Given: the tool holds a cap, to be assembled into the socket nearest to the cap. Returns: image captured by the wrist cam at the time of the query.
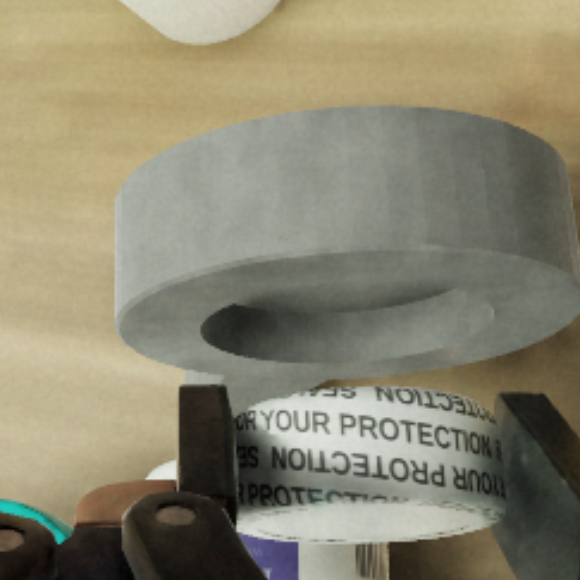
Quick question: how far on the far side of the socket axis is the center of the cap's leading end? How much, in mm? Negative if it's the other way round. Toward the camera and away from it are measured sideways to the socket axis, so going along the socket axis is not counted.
-6.1
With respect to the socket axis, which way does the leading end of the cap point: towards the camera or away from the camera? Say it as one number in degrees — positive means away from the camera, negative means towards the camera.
3
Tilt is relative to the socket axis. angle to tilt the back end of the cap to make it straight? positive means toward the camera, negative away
-3°
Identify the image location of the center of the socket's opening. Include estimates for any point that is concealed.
[345, 327]
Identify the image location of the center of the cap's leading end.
[357, 419]
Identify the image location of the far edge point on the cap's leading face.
[359, 448]
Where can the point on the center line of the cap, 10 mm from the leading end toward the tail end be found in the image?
[362, 487]
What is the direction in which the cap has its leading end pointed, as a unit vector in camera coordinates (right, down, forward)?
[-0.01, -0.92, 0.39]
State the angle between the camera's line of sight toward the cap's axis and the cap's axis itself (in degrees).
76
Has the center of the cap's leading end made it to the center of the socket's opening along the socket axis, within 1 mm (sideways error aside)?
no
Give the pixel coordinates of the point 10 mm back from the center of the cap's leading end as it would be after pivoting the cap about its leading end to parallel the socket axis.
[363, 487]
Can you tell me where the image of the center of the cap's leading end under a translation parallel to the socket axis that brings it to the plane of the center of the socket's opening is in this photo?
[350, 316]
